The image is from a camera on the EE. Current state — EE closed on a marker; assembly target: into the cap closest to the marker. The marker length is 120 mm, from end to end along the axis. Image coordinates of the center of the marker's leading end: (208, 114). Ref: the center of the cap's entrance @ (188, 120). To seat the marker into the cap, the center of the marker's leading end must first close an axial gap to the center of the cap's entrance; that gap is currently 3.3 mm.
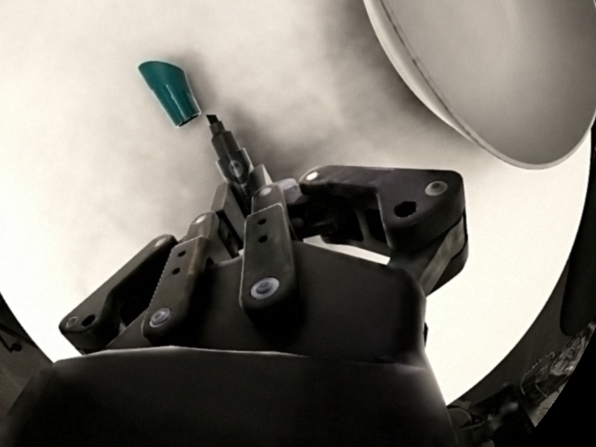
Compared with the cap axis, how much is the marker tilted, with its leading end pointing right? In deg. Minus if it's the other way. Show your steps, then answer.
Leading end at (208, 114)
30 mm back along its center line: (233, 165)
If it were straight, that would be at (237, 163)
The difference has a component of 5.2 px left
At about 1.91 px/mm, that's 5.2 / 1.91 = 2.7 mm
Its tail end leans asin(2.7 / 30) = 5° that way, so its leading end points right
Answer: +5
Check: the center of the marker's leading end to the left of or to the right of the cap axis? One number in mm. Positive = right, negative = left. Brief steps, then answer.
Leading end at (208, 114), cap at (188, 120)
Gap along the axis ≈ 3.3 mm
Pushed straight in, it lands at (205, 108)
Its miss has a component of 20.3 px right
Scale that way ≈ 1.86 px/mm
Offset = 20.3 / 1.86 = 10.9 mm
Answer: +10.9
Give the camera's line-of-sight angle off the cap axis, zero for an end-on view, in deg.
83
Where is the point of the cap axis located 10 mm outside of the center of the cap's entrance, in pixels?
(198, 135)
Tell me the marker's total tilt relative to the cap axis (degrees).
8
